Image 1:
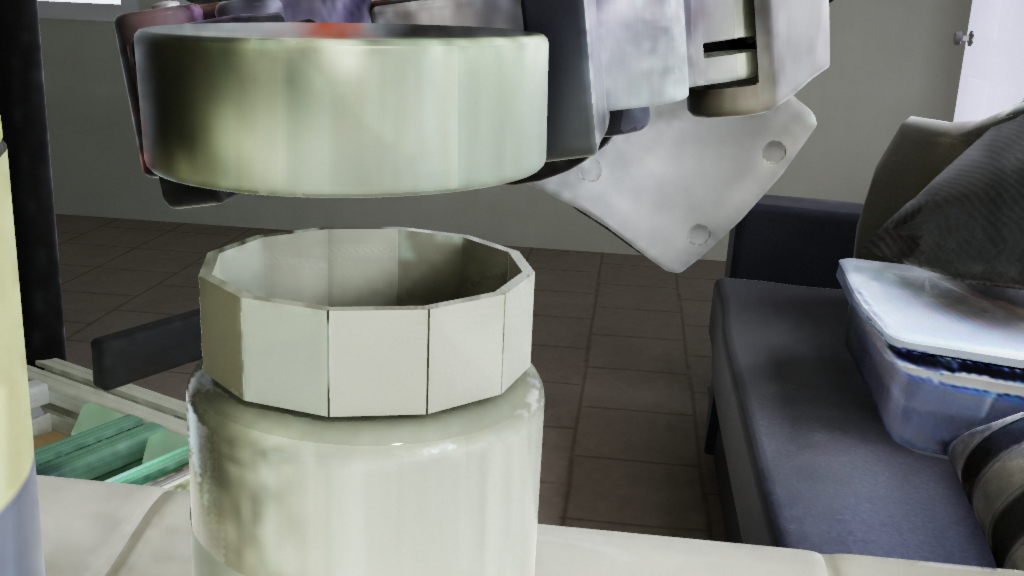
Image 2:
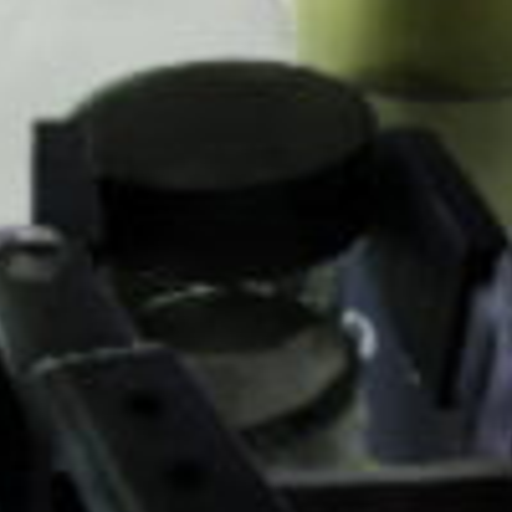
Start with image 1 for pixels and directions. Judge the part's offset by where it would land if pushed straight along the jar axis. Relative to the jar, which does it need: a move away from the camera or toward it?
away
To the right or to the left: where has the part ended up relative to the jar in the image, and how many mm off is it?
To the left, 2.1 mm
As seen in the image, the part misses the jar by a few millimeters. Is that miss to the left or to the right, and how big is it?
To the left, 2.1 mm
